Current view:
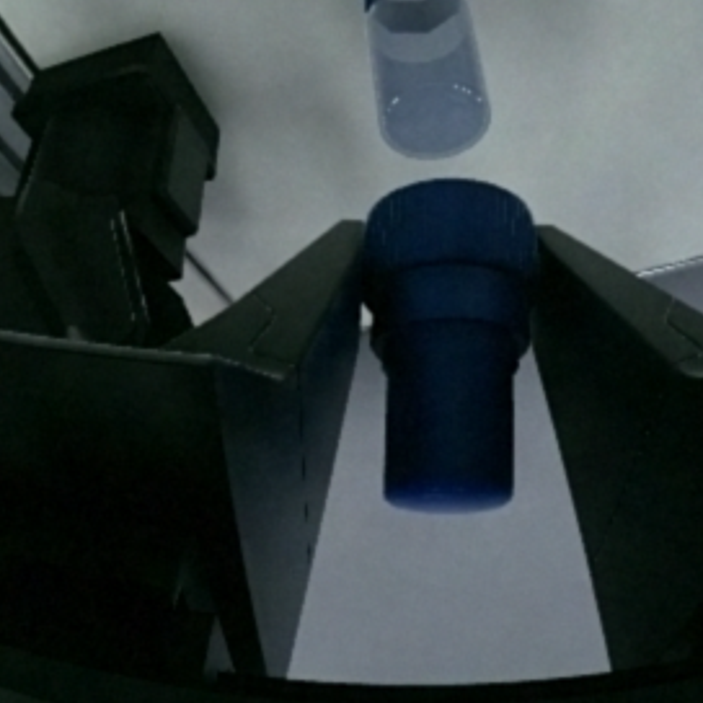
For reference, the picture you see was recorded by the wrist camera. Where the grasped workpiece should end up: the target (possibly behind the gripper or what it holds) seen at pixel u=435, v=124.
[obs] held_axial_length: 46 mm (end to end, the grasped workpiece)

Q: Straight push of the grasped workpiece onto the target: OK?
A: Not yet. Tilt the grasped workpiece's back end 6 deg right, pivoting on its leading end. Shift the grasped workpiece 4.4 mm closer to the camera. Then slide it straight on.
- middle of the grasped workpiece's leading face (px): [449, 228]
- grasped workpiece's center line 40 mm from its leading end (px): [448, 469]
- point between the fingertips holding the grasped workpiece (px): [432, 251]
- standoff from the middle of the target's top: 19.3 mm
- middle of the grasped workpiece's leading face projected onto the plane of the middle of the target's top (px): [436, 141]
